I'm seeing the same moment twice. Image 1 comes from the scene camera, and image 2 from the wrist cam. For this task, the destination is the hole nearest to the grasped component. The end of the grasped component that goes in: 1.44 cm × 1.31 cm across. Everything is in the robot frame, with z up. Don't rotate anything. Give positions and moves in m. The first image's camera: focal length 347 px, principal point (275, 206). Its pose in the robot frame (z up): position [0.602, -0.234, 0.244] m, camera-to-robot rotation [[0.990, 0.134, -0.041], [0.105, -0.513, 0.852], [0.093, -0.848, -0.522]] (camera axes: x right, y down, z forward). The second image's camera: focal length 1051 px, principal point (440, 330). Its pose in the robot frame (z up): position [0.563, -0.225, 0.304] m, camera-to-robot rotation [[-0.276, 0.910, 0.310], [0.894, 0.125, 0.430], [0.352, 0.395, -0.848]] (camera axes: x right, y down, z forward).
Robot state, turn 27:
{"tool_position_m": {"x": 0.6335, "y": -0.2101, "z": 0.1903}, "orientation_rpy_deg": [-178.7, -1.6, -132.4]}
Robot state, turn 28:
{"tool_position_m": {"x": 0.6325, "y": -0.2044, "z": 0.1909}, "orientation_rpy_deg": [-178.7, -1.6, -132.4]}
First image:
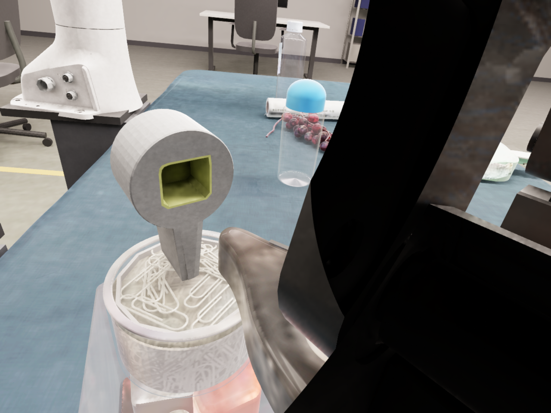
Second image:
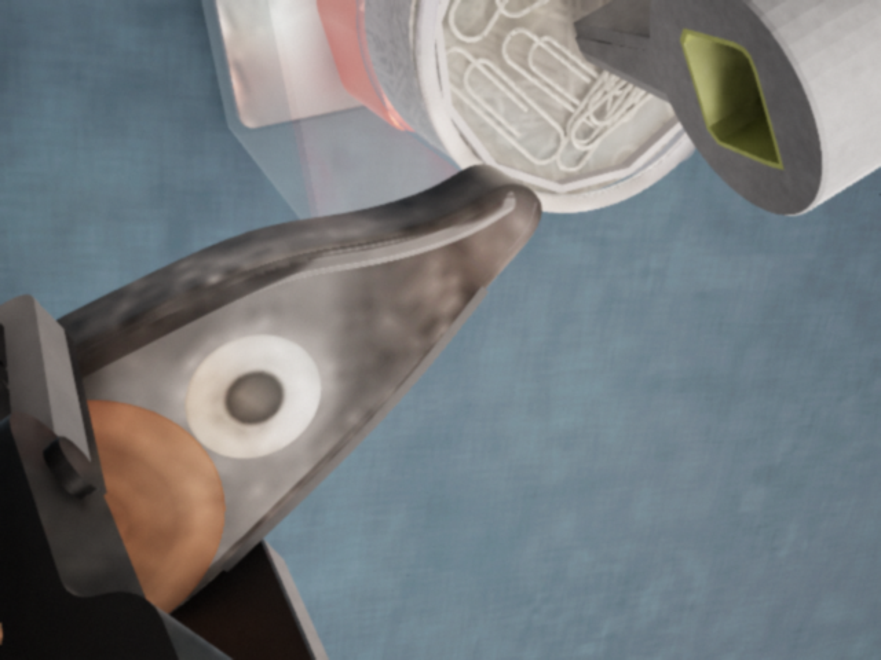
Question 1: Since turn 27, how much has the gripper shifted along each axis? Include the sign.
{"x": -0.0010, "y": 0.0057, "z": 0.0006}
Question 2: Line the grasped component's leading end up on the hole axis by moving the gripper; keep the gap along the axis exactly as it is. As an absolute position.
{"x": 0.6337, "y": -0.2033, "z": 0.1964}
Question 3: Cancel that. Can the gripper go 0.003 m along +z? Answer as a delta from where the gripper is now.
{"x": 0.0000, "y": 0.0000, "z": 0.0030}
